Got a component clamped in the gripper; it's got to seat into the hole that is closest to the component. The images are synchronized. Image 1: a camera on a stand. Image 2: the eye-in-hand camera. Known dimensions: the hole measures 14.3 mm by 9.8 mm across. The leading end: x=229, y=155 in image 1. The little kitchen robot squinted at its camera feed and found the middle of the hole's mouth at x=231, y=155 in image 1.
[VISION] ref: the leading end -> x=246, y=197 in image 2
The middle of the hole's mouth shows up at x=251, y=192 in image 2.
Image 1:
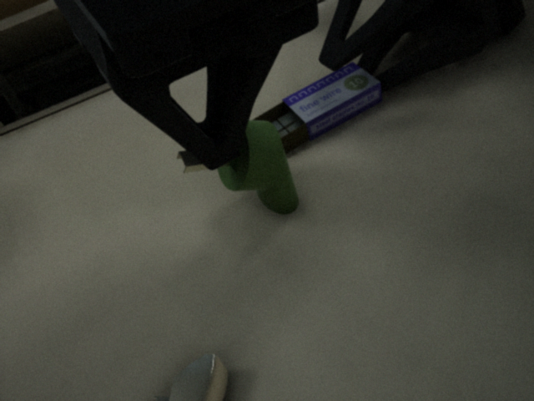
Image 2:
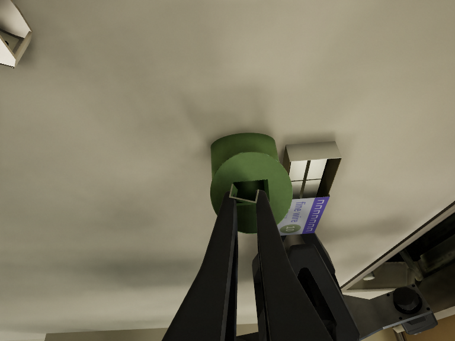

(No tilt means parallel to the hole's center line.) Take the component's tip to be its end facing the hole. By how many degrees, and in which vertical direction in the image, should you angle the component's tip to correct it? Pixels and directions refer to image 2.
5° up
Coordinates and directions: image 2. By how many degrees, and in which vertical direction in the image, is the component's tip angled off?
5° down
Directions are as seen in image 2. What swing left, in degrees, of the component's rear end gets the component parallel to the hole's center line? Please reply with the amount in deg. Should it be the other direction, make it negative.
-5
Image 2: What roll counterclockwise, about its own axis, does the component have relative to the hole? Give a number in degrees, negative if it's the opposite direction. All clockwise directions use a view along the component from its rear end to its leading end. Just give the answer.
-17
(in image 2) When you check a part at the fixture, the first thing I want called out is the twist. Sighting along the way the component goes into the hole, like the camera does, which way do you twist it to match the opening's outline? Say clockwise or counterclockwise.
counterclockwise
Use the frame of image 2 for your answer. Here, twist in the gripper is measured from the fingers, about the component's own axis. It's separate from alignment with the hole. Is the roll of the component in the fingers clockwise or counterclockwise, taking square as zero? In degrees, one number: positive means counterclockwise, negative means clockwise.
-14
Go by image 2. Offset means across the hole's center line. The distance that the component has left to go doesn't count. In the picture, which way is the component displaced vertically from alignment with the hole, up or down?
Down
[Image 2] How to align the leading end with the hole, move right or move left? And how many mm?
Right, 2.3 mm
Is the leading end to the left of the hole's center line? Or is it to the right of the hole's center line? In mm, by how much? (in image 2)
Left, 2.3 mm
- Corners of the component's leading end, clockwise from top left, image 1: x=227, y=144, x=235, y=159, x=232, y=165, x=224, y=151
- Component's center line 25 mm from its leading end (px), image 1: x=181, y=162
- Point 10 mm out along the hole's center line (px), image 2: x=253, y=193
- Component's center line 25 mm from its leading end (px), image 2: x=244, y=193
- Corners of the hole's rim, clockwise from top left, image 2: x=233, y=182, x=267, y=179, x=269, y=203, x=235, y=205
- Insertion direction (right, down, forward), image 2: [0.00, 0.04, 1.00]
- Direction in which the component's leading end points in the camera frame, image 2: [0.09, 0.14, 0.99]
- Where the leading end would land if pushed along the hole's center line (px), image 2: x=246, y=197
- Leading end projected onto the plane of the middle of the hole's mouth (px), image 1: x=234, y=155
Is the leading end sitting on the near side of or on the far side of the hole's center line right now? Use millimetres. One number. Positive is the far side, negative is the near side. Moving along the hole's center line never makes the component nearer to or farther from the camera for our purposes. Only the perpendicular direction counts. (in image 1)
-2.9
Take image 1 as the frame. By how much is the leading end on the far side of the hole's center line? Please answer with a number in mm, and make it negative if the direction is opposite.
-2.9
